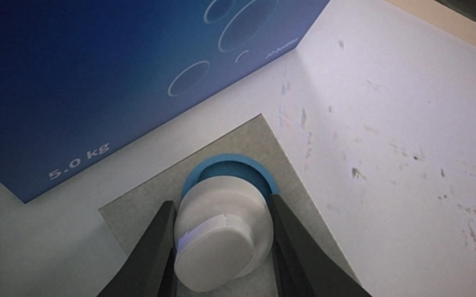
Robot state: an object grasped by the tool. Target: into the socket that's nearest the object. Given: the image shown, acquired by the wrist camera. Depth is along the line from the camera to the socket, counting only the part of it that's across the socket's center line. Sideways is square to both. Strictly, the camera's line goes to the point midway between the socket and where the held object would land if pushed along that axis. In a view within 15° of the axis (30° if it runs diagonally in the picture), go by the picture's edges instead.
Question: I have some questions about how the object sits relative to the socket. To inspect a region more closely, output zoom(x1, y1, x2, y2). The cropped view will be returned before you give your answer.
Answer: zoom(150, 107, 340, 297)
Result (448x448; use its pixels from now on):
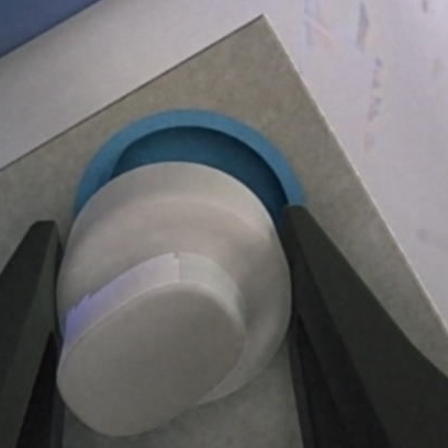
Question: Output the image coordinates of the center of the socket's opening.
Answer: (189, 226)
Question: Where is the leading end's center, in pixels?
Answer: (173, 261)
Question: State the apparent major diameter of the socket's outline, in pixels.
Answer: 205
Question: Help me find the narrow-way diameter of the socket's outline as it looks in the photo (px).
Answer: 196
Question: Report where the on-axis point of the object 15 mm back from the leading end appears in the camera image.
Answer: (175, 311)
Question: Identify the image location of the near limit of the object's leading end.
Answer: (213, 167)
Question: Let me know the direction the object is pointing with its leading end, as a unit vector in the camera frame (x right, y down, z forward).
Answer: [-0.06, -0.24, 0.97]
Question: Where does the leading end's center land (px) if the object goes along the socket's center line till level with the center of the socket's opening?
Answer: (183, 237)
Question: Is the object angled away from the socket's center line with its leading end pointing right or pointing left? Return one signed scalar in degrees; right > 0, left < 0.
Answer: -11
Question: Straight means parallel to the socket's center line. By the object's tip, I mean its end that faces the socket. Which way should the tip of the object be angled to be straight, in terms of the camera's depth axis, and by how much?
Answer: Away from the camera, 4°
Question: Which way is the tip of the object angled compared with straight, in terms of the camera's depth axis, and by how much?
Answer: Toward the camera, 4°
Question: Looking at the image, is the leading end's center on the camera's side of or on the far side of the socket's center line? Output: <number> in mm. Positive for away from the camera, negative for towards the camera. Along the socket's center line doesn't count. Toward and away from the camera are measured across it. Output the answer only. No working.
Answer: 2.1
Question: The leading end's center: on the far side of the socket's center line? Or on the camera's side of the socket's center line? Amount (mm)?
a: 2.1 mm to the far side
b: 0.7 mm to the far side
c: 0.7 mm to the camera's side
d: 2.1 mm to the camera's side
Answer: a
